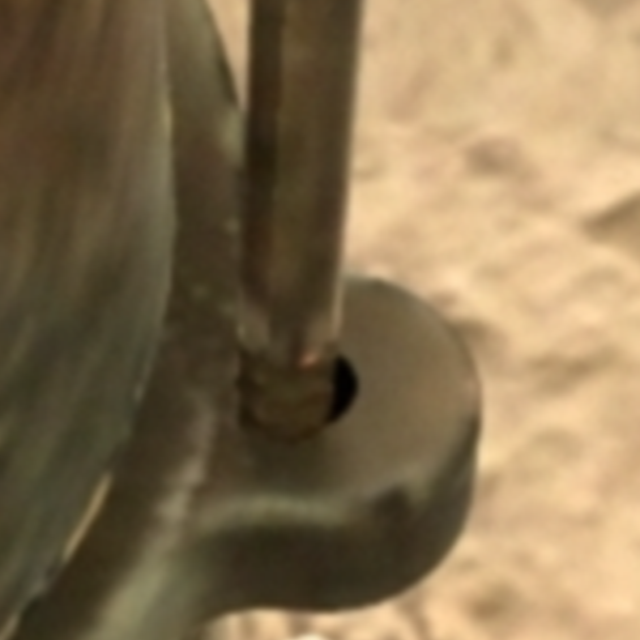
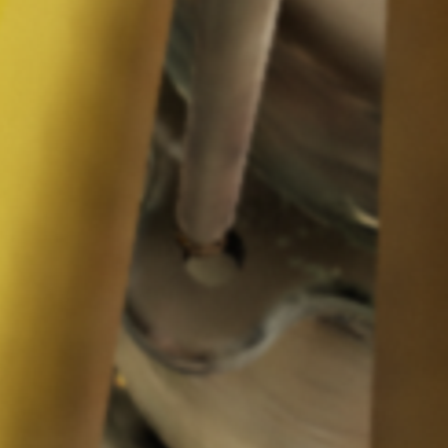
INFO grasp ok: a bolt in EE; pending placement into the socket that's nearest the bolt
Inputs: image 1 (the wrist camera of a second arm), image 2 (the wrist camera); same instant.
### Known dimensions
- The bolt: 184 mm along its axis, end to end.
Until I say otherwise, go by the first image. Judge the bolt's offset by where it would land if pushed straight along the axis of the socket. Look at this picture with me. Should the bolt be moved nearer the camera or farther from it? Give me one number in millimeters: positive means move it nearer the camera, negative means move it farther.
-2.1 mm

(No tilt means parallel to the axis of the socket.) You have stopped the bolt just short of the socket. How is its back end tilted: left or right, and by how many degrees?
Right, 2°

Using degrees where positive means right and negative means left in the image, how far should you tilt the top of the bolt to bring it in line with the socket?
-2°

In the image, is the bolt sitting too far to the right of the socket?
No

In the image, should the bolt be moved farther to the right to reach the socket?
Yes

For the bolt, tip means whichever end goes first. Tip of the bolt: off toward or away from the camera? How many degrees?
Toward, 2°

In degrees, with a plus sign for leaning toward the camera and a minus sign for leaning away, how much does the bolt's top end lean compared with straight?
-2°
